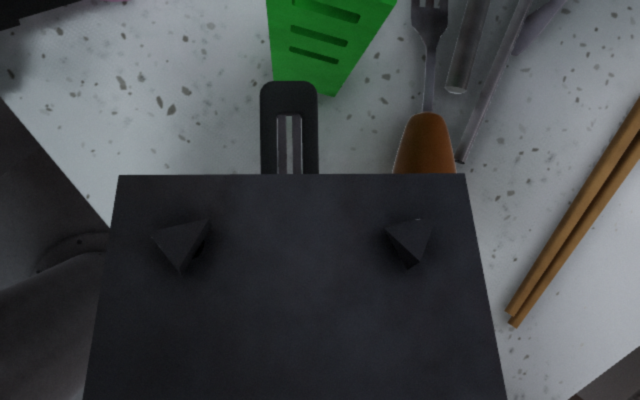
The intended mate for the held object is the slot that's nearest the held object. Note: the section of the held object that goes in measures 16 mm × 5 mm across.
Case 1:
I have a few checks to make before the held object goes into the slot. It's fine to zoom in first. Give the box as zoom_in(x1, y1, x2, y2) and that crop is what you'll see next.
zoom_in(150, 0, 420, 270)
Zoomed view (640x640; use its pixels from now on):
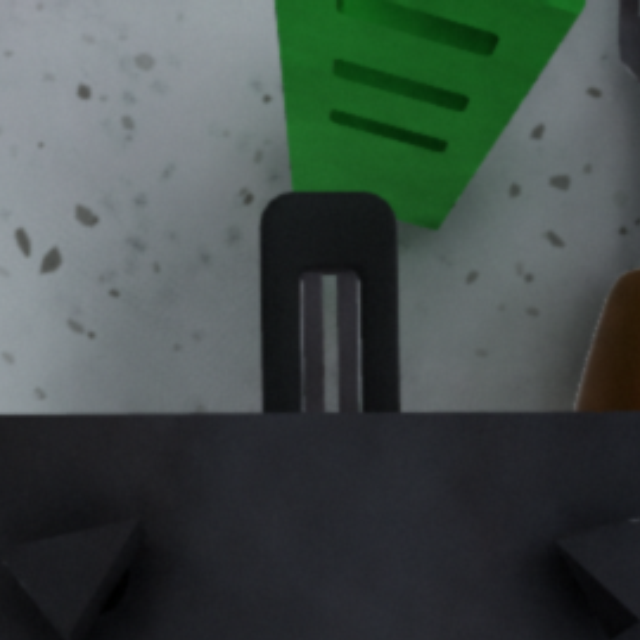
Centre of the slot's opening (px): (400, 86)
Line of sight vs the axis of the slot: 69.7 deg
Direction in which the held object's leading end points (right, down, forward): [-0.02, -1.00, 0.00]
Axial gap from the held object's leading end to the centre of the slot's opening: 15 mm
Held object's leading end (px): (328, 195)
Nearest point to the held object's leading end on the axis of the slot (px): (370, 211)
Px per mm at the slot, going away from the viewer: 3.1
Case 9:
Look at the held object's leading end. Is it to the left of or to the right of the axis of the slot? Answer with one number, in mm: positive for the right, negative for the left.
-5
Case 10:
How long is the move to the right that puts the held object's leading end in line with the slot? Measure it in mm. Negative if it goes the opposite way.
5
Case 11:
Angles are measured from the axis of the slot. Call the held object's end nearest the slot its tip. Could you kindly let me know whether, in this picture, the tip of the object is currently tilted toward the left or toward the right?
The tip is tilted toward the left.
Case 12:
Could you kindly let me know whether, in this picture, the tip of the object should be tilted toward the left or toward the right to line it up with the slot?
The tip should be tilted toward the right.
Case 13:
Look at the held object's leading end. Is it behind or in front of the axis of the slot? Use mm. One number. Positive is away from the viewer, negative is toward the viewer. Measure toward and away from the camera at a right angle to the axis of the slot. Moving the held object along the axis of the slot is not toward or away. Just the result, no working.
-2
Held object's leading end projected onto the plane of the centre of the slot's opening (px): (359, 66)
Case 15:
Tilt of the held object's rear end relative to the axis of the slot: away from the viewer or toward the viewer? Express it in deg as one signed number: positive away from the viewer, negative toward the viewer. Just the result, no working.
-4.1
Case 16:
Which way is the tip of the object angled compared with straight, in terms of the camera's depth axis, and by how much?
Away from the camera, 4.1°
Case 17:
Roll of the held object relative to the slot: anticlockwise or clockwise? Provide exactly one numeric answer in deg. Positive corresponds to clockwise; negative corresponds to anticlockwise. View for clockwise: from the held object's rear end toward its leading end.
-4.0
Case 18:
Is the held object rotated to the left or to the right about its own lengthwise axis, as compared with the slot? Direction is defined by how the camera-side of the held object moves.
Left
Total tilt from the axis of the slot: 14.7 deg
